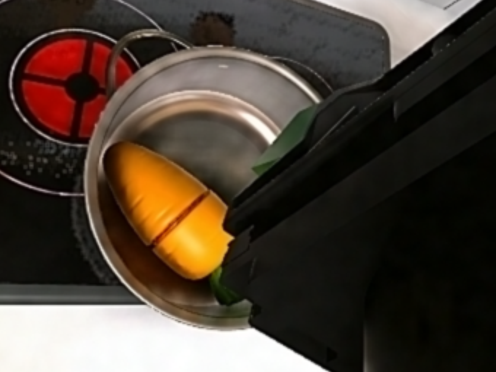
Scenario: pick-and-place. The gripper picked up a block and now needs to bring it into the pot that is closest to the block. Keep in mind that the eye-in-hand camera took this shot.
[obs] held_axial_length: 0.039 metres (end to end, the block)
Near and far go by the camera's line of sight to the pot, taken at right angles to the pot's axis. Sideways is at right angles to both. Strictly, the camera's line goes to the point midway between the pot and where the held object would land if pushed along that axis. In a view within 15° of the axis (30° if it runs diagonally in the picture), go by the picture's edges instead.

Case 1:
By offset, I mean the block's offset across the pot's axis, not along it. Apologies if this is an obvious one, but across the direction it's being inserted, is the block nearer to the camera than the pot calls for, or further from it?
further
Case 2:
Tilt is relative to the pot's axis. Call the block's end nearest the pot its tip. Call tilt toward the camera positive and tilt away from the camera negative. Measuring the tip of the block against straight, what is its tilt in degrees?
+4°
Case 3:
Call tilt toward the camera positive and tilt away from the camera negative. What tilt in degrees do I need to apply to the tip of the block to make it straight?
-4°
